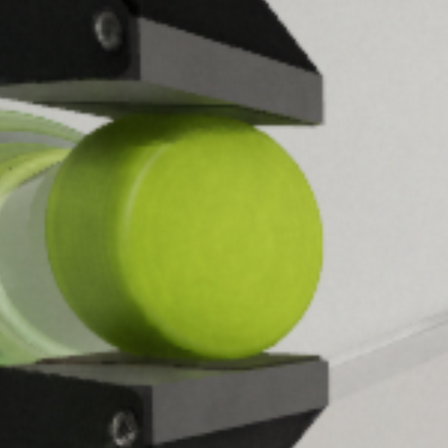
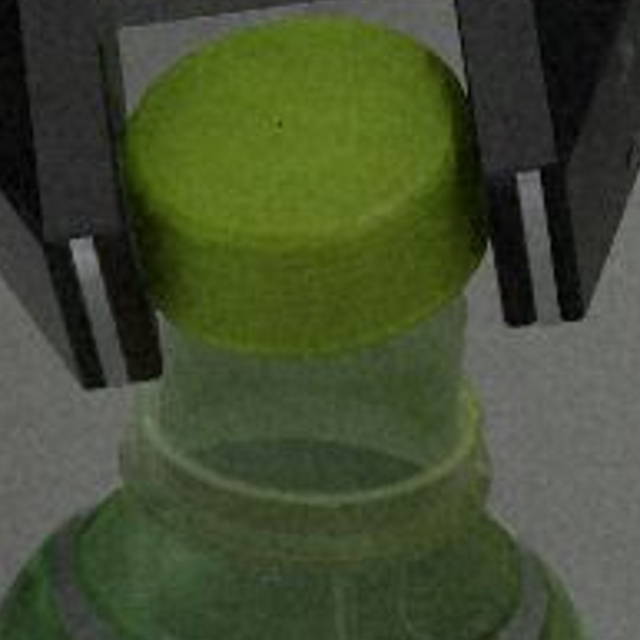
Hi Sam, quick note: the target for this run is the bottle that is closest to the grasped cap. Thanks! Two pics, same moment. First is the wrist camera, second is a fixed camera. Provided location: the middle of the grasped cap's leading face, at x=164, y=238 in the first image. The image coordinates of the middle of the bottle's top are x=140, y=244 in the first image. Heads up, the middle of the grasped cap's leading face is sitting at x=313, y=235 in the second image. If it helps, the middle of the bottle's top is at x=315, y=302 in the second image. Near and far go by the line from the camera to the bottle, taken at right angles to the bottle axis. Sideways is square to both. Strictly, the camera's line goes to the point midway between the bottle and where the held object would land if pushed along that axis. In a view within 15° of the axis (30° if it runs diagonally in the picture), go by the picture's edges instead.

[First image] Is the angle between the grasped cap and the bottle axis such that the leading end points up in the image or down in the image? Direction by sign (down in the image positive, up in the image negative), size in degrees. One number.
-15

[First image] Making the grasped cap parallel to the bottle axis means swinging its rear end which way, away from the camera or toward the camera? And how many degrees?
Toward, 6 degrees

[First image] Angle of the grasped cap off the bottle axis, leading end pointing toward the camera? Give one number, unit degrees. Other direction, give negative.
+6

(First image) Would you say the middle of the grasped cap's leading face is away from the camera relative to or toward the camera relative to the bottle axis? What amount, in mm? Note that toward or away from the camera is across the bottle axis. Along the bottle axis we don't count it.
Toward, 0.3 mm

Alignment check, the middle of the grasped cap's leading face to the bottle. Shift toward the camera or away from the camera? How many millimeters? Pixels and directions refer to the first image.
Away, 0.3 mm
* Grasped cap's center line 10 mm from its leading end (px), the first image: x=220, y=240
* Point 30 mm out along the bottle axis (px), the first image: x=263, y=192
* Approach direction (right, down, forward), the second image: [-0.05, 0.88, 0.48]
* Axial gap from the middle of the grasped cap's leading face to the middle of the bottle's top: 6.5 mm
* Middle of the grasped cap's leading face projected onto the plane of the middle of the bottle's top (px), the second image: x=309, y=301
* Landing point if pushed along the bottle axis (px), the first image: x=140, y=248
